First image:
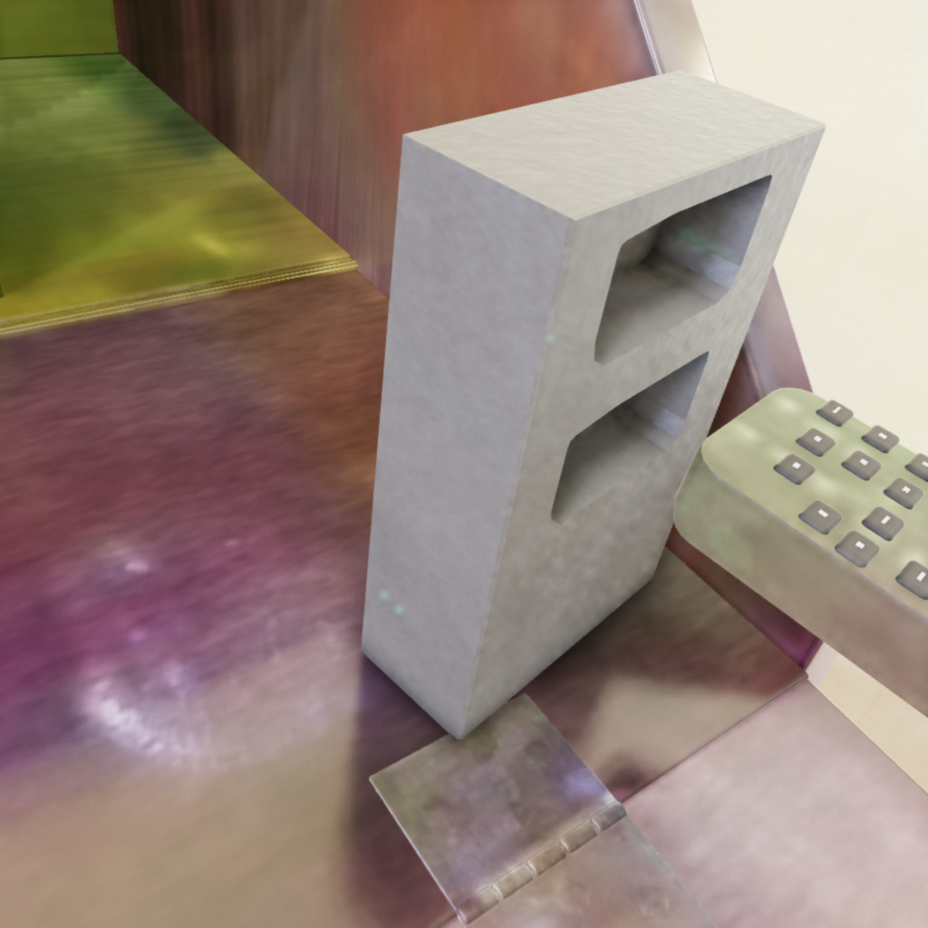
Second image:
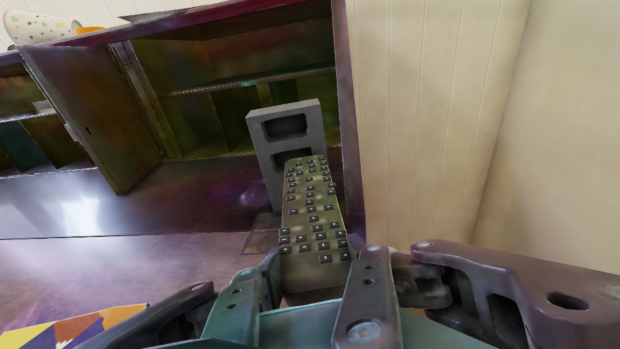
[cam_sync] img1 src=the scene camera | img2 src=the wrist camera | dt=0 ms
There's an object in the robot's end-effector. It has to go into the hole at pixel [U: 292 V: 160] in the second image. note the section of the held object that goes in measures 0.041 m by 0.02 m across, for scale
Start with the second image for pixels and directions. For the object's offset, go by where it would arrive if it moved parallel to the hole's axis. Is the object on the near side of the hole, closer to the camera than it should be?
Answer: Yes
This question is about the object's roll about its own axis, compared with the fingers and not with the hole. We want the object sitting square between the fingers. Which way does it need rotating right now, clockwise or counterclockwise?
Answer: It needs rotating counterclockwise, by 2°.
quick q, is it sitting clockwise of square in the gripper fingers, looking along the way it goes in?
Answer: yes
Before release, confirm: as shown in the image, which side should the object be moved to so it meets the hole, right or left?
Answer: Left
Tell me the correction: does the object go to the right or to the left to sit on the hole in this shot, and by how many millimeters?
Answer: To the left, 14.4 millimeters
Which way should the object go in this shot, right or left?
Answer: It should go left.
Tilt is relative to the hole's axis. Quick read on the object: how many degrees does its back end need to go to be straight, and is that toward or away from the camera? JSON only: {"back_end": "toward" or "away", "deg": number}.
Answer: {"back_end": "toward", "deg": 3}
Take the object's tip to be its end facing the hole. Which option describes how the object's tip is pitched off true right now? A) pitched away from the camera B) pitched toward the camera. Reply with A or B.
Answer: B
